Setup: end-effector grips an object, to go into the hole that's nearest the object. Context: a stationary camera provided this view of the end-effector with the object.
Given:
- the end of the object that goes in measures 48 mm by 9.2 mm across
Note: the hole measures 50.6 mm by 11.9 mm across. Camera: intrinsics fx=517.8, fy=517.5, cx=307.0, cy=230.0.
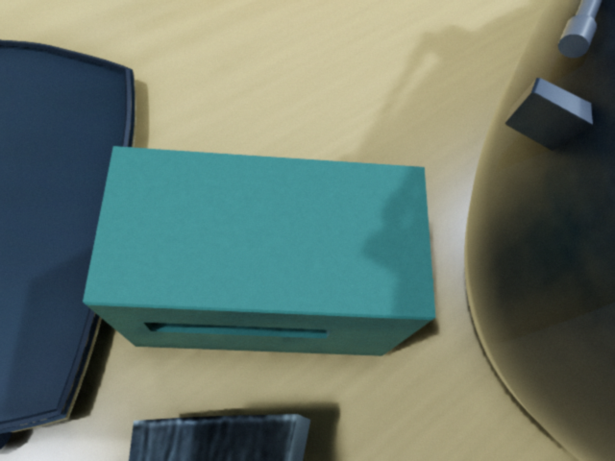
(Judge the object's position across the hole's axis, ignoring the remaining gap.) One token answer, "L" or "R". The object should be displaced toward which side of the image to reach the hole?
R

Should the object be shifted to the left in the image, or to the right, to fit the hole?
It should be shifted to the right.

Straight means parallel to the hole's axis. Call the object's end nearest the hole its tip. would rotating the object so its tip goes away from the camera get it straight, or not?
no

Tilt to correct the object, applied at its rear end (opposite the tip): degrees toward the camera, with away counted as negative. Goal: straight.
-5°
